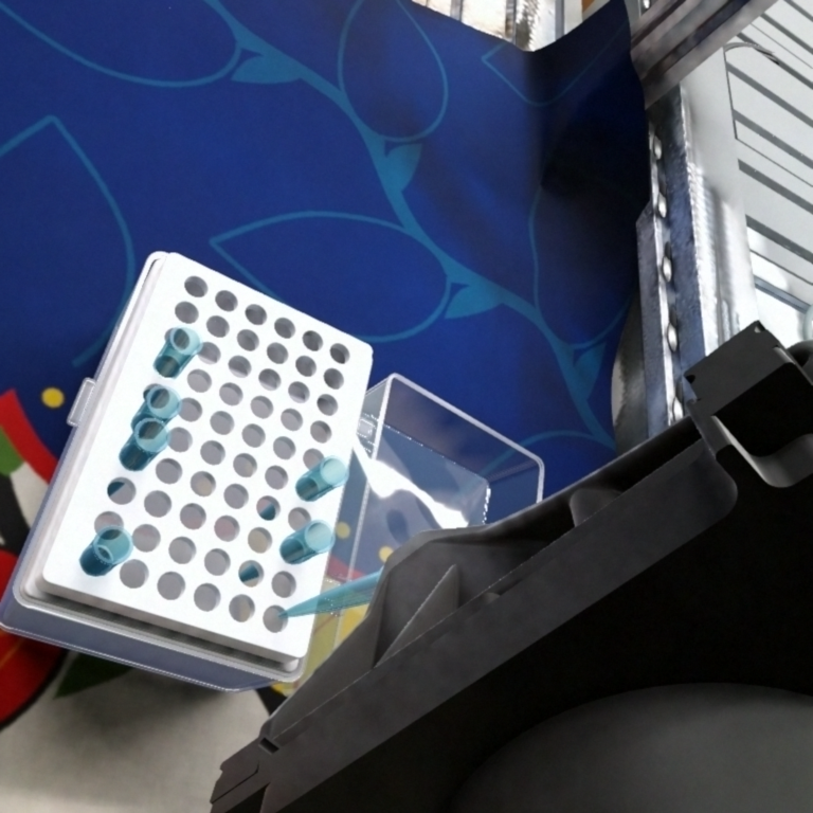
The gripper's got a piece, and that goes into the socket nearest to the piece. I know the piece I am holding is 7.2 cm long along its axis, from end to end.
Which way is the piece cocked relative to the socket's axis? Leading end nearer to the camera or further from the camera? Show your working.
If it were straight, the piece would be seen about 25° from end-on
It's seen about 32° from end-on
Its tail end leans 32 - 25 = 7° further from the camera, so its leading end points nearer to the camera
Answer: Nearer

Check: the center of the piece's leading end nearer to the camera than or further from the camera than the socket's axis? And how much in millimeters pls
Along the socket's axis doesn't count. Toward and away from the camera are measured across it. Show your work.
Leading end at (279, 616), socket at (275, 619)
Gap along the axis ≈ 2.9 mm
Pushed straight in, it lands at (275, 617)
Its miss has a component of 0.6 px further from the camera
Scale that way ≈ 3.23 px/mm
Offset = 0.6 / 3.23 = 0.2 mm
Answer: 0.2 mm further

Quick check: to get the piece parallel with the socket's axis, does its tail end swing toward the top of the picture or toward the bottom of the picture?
Up

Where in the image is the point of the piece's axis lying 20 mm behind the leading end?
(318, 604)

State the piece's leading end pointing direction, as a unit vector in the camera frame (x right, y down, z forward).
[-0.62, 0.33, 0.71]

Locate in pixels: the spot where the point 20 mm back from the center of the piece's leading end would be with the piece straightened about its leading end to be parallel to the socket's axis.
(309, 602)

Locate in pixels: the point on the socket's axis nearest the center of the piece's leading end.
(279, 617)
